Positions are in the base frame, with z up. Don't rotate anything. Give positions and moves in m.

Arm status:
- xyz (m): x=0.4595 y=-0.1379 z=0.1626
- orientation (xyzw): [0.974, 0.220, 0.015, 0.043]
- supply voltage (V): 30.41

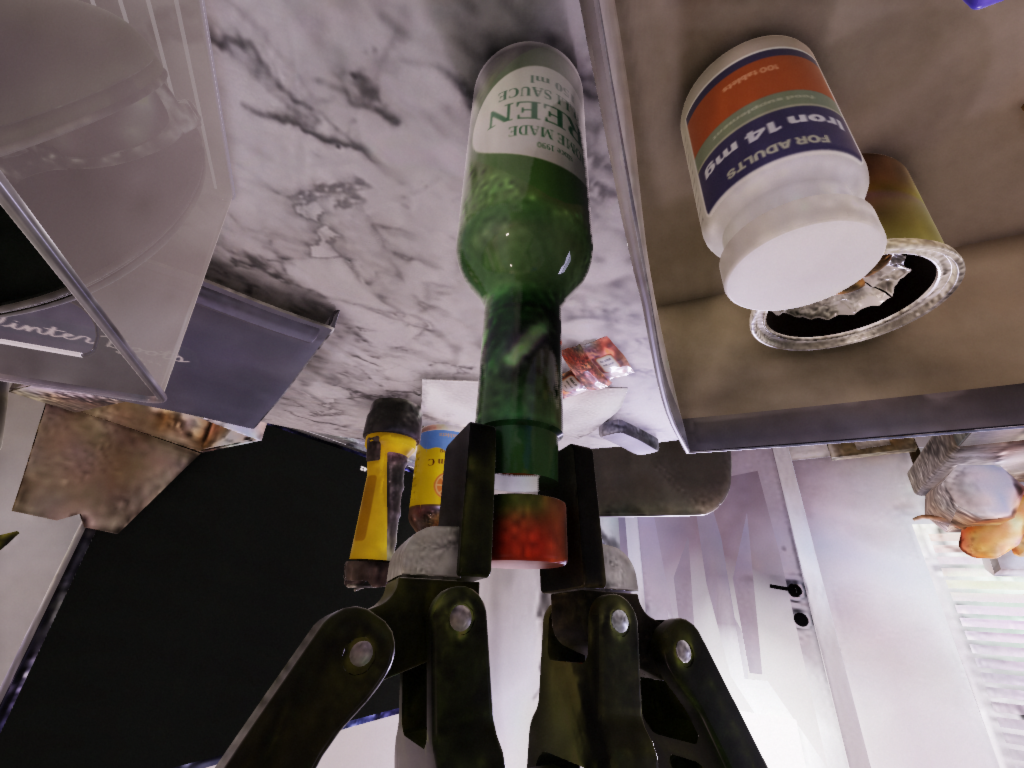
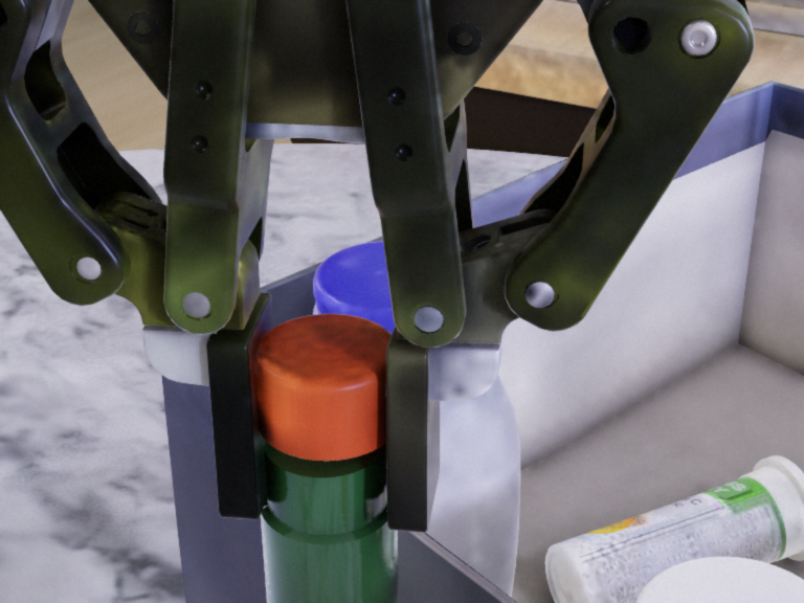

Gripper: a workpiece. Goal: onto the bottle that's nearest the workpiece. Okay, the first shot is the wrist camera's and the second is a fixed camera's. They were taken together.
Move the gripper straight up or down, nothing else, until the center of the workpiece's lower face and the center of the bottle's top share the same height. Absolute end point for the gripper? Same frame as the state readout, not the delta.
x=0.4595 y=-0.1379 z=0.1574
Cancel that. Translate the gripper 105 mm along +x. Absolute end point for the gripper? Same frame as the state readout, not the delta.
x=0.5645 y=-0.1379 z=0.1626
